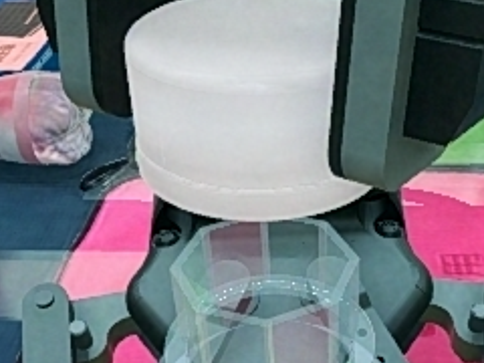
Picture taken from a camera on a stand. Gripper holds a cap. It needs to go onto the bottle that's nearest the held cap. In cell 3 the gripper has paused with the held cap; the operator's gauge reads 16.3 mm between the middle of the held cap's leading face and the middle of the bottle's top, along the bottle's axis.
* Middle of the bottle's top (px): (265, 262)
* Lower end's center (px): (263, 156)
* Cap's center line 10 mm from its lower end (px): (261, 83)
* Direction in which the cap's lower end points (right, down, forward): [0.00, 0.80, 0.59]
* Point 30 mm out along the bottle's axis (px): (251, 61)
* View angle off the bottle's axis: 52.8°
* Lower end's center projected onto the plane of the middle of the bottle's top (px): (270, 256)
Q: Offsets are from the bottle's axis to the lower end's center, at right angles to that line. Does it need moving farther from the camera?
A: No.
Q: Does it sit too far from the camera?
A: Yes.
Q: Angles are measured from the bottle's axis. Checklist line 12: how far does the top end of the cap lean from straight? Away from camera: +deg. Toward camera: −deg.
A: 2.2°
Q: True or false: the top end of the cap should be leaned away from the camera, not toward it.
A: False
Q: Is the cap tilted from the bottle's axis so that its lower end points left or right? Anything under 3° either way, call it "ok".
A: ok
